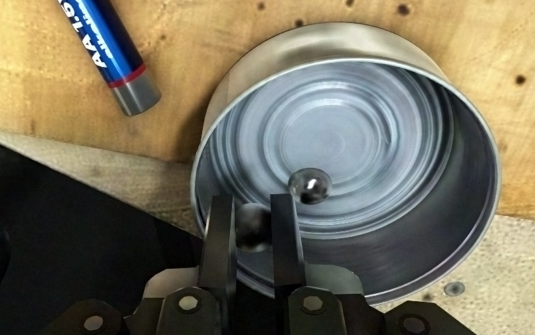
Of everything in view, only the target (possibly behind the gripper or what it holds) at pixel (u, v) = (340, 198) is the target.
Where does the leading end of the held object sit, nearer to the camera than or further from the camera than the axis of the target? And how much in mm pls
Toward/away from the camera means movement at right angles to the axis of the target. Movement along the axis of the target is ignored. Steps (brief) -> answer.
Leading end at (252, 225), target at (340, 198)
Gap along the axis ≈ 5.6 mm
Pushed straight in, it lands at (252, 214)
Its miss has a component of 7.7 px further from the camera
Scale that way ≈ 2.86 px/mm
Offset = 7.7 / 2.86 = 2.7 mm
Answer: Further, 2.7 mm

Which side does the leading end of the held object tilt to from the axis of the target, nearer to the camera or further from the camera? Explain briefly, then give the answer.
Leading end at (252, 225)
10 mm back along its center line: (252, 242)
If it were straight, that would be at (252, 248)
The difference has a component of 5.8 px nearer to the camera
At about 2.98 px/mm, that's 5.8 / 2.98 = 1.9 mm
Its rear end leans asin(1.9 / 10) = 11° that way, so its leading end points further from the camera
Answer: Further

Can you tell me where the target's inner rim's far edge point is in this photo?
(348, 307)

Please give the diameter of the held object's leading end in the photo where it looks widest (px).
51 px

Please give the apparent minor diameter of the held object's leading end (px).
46 px

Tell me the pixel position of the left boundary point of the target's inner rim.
(195, 211)

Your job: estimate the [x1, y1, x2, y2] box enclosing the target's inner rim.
[194, 61, 494, 307]

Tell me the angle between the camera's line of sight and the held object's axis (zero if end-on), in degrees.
26 degrees

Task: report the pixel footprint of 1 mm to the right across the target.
3.6

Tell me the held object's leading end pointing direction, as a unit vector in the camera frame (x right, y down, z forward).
[0.10, -0.27, 0.96]
